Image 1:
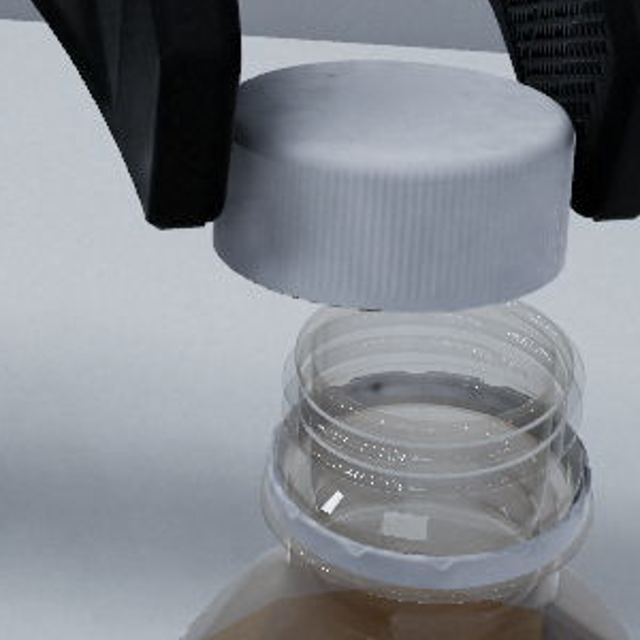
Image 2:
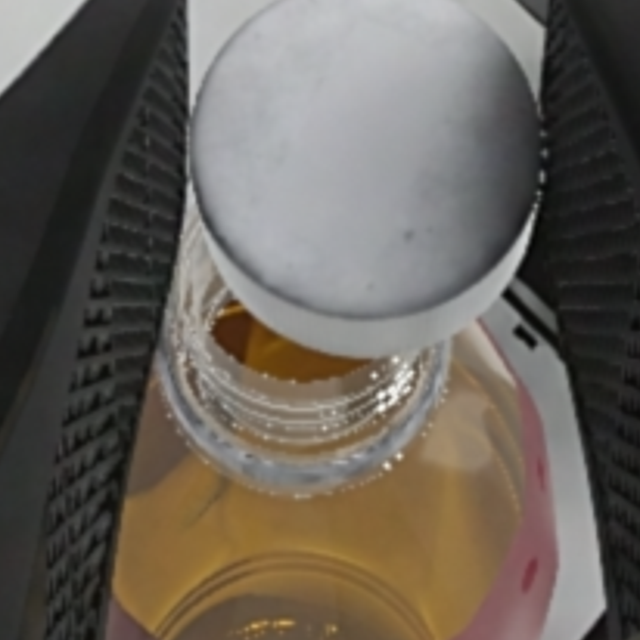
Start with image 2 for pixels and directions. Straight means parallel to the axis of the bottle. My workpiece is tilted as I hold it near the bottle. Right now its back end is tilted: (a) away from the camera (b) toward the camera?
b
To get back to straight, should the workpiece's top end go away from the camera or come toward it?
Away
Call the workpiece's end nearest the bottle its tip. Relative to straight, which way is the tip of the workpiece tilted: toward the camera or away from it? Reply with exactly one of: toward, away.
away
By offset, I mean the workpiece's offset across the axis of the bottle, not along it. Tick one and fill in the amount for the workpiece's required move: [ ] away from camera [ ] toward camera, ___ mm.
Toward camera, 2.4 mm
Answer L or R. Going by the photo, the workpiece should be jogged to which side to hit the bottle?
L
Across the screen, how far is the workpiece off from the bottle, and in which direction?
5.4 mm to the right
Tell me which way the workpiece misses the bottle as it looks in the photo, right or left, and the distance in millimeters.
Right, 5.4 millimeters
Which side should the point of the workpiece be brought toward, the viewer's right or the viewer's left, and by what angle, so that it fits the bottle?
The viewer's left, 2.7°
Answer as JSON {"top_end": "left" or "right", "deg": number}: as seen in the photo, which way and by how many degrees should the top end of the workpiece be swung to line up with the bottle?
{"top_end": "right", "deg": 2.7}
